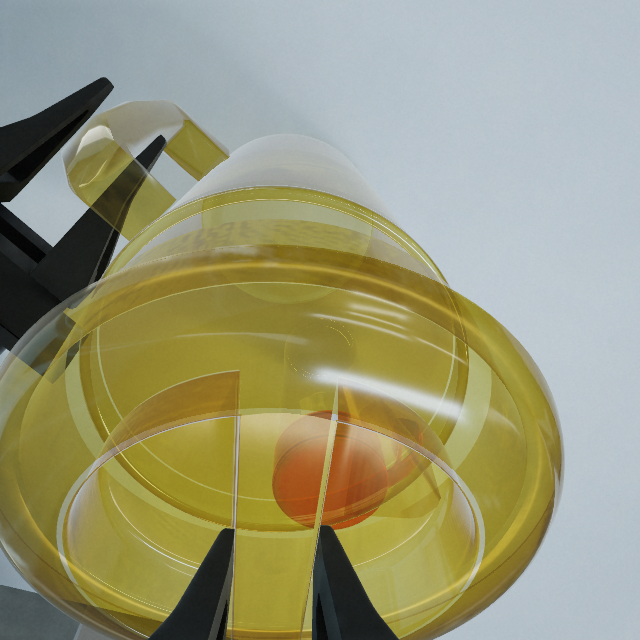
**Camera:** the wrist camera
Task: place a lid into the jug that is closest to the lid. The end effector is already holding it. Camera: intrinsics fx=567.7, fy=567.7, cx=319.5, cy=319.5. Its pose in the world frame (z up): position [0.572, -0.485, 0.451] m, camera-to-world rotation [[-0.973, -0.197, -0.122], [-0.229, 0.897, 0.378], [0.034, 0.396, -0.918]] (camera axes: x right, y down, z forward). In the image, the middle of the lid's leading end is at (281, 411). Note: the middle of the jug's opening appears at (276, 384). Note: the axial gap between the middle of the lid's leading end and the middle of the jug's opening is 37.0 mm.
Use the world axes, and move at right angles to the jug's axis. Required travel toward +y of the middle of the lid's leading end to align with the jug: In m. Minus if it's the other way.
0.0116
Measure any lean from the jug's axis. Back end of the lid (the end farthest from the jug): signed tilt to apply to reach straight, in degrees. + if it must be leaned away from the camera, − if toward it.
-11°
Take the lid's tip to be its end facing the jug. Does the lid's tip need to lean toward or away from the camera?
It needs to lean away from the camera.
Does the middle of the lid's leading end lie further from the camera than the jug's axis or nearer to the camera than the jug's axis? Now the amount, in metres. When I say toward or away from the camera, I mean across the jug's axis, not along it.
0.0114 m nearer
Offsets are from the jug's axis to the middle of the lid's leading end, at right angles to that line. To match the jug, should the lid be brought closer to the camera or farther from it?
Farther
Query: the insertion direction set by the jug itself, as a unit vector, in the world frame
[0.00, 0.00, -1.00]
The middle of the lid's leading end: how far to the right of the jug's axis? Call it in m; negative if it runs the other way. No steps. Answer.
0.0023
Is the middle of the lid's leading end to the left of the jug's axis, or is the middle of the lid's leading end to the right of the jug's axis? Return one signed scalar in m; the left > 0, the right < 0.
-0.0023
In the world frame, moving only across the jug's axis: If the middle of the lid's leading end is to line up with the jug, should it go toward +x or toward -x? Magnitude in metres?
0.0006 m +x
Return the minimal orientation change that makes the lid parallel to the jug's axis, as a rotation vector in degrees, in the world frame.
[11, 2, 0]
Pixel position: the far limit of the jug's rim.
(268, 528)
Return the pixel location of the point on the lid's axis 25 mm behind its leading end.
(278, 473)
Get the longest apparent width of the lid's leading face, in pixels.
425
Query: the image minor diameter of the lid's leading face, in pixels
318
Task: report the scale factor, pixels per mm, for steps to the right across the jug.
2.6
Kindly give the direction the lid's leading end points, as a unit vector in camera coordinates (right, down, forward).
[-0.02, -0.56, 0.83]
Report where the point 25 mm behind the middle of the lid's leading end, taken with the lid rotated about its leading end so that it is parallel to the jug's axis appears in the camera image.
(279, 460)
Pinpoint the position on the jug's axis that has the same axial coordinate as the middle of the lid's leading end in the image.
(272, 441)
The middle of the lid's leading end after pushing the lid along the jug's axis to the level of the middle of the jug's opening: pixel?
(284, 358)
